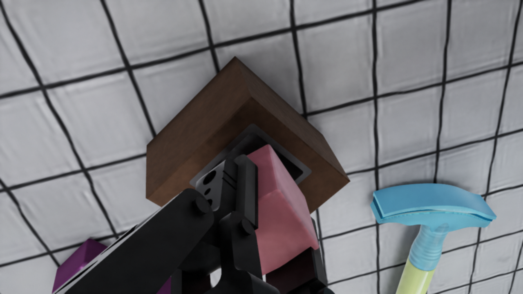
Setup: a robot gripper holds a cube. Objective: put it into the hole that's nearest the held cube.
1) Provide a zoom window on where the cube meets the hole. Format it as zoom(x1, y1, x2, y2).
zoom(160, 90, 360, 290)
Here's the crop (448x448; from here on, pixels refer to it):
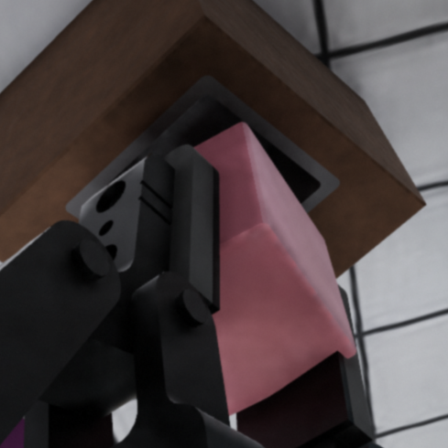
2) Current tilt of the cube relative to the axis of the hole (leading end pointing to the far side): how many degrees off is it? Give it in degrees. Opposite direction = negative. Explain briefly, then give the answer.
If it were straight, the cube would be seen about 40° from end-on
It's seen about 35° from end-on
Its rear end leans 40 - 35 = 5° to the near side, so its leading end points to the far side
Final answer: 5
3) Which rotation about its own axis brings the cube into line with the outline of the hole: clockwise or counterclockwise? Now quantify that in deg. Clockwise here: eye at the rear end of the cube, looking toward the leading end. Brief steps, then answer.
Across its leading end, its midline runs from [142, 257] to [286, 181]
Matched to the hole, that would run from [155, 269] to [274, 168]
So it's rolled about 14° clockwise
Final answer: counterclockwise, 14°
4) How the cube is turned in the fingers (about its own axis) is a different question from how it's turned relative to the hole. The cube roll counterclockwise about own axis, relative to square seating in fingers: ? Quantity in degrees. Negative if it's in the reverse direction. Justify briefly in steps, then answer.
Across its leading end, its midline runs from [142, 257] to [286, 181]
Square in the fingers, that would run from [152, 266] to [278, 171]
So it's rolled about 10° clockwise
Final answer: -10
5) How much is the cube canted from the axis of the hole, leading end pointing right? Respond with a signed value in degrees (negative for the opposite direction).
5
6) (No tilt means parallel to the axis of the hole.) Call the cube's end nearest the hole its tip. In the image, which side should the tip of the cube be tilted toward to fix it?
Left
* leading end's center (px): [213, 220]
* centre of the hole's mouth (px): [206, 195]
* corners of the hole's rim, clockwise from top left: [83, 206], [206, 91], [323, 184], [206, 285]
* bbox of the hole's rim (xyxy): [83, 91, 323, 285]
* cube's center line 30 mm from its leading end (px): [227, 324]
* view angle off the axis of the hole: 39°
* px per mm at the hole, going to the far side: 4.0
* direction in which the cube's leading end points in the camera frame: [-0.09, -0.49, 0.87]
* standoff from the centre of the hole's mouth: 5.0 mm
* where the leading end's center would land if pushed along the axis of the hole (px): [208, 204]
